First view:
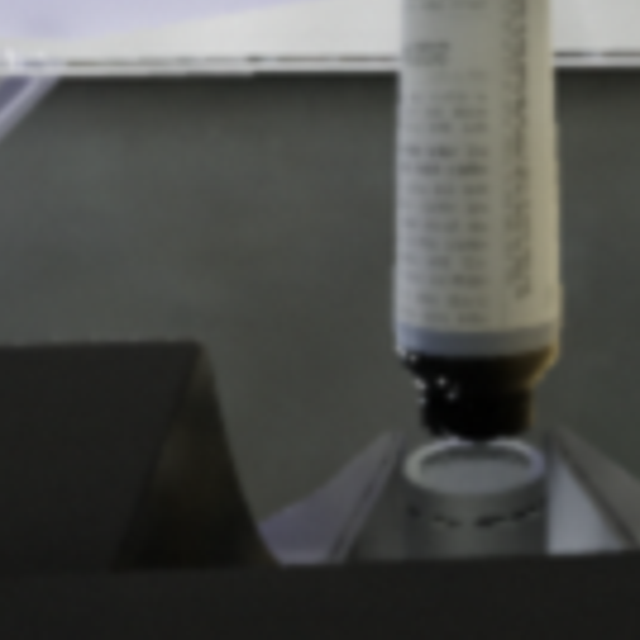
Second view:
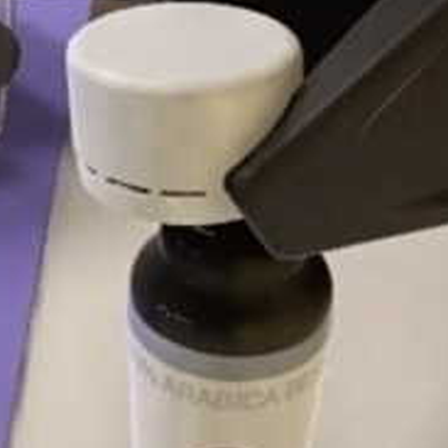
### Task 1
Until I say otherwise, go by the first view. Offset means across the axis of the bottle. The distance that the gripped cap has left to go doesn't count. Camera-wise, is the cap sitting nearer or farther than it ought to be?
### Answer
farther
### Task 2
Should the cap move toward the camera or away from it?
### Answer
toward
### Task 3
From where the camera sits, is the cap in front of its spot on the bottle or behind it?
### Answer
behind
